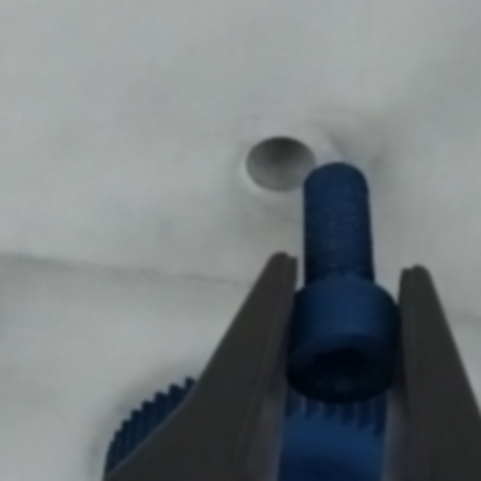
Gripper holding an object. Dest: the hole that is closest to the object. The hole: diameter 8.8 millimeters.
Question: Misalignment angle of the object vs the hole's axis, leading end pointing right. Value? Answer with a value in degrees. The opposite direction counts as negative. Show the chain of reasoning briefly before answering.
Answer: Leading end at [335, 186]
20 mm back along its center line: [340, 310]
If it were straight, that would be at [339, 301]
The difference has a component of 1.6 px right
At about 9.03 px/mm, that's 1.6 / 9.03 = 0.2 mm
Its back end leans asin(0.2 / 20) = 1° that way, so its leading end points left
Final answer: -1

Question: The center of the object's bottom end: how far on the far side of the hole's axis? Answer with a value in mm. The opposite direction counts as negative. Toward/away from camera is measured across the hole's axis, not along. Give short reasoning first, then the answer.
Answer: Leading end at [335, 186], hole at [281, 165]
Gap along the axis ≈ 6.8 mm
Pushed straight in, it lands at [334, 153]
Its miss has a component of 12.4 px towards the camera
Scale that way ≈ 6.12 px/mm
Offset = 12.4 / 6.12 = 2.0 mm
Final answer: -2.0

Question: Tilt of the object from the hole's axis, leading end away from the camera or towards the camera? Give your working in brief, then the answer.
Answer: If it were straight, the object would be seen about 39° from end-on
It's seen about 44° from end-on
Its back end leans 44 - 39 = 5° away from the camera, so its leading end points towards the camera
Final answer: Towards

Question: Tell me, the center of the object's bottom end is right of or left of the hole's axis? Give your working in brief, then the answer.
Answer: Leading end at [335, 186], hole at [281, 165]
Gap along the axis ≈ 6.8 mm
Pushed straight in, it lands at [334, 153]
Its miss has a component of 53.5 px right
Scale that way ≈ 7.78 px/mm
Offset = 53.5 / 7.78 = 6.9 mm
Final answer: Right

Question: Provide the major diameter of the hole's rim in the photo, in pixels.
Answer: 69 px

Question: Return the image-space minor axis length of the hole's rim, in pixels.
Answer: 54 px

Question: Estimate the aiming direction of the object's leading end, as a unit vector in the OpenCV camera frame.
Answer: [-0.07, -0.69, 0.72]

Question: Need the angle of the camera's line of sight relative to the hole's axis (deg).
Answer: 38°

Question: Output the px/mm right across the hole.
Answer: 7.8

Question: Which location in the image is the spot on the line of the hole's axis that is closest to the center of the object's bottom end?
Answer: [280, 199]
